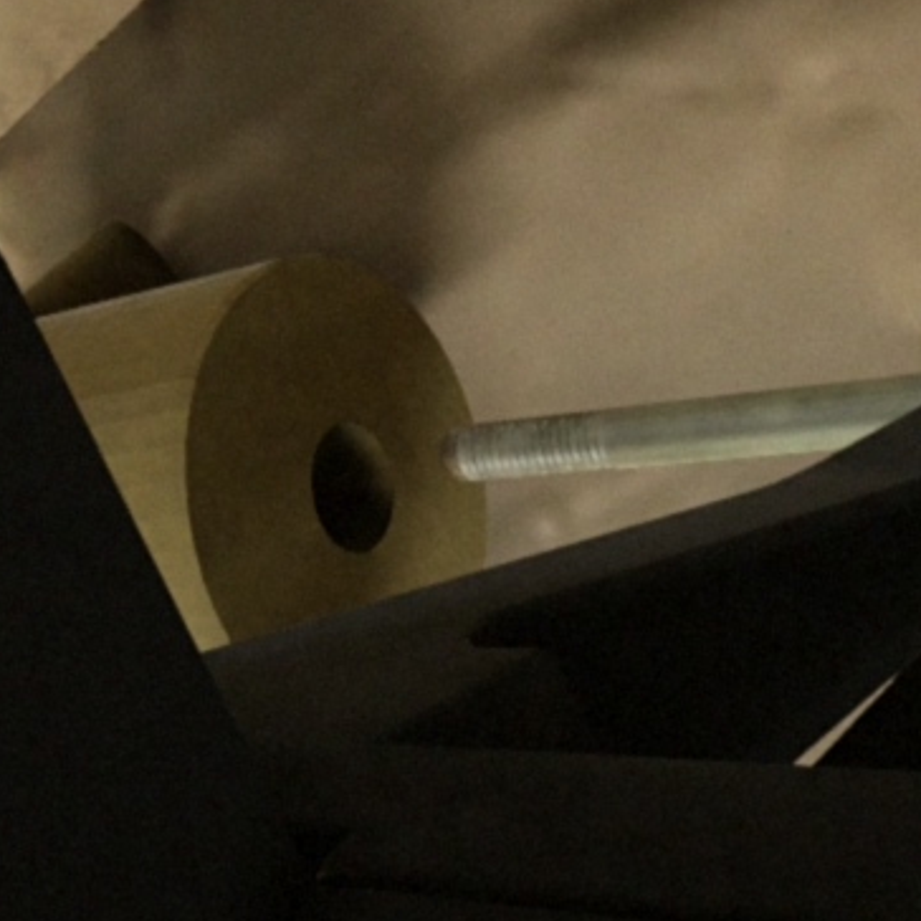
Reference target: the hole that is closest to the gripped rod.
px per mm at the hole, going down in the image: 12.8
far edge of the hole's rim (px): (393, 481)
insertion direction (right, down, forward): [-0.86, 0.18, 0.48]
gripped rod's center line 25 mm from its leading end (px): (722, 427)
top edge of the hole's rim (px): (344, 422)
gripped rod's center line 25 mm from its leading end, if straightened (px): (720, 410)
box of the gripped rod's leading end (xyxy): [430, 429, 460, 481]
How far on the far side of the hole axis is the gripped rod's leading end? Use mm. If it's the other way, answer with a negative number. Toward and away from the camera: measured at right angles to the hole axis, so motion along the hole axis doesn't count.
+7.4
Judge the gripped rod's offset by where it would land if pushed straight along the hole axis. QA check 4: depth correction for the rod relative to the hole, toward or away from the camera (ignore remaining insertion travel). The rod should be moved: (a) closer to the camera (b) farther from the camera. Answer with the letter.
a
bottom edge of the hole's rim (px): (363, 553)
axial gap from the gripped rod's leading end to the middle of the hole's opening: 3.9 mm
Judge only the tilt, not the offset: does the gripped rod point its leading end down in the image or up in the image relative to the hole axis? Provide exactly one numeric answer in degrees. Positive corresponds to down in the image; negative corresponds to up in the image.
-2.8
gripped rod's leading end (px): (445, 455)
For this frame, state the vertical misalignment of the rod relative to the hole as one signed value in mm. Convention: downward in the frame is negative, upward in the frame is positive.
+1.4 mm
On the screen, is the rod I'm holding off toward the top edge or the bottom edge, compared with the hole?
top
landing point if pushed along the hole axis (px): (407, 461)
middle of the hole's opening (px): (353, 487)
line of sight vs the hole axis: 51.9 deg
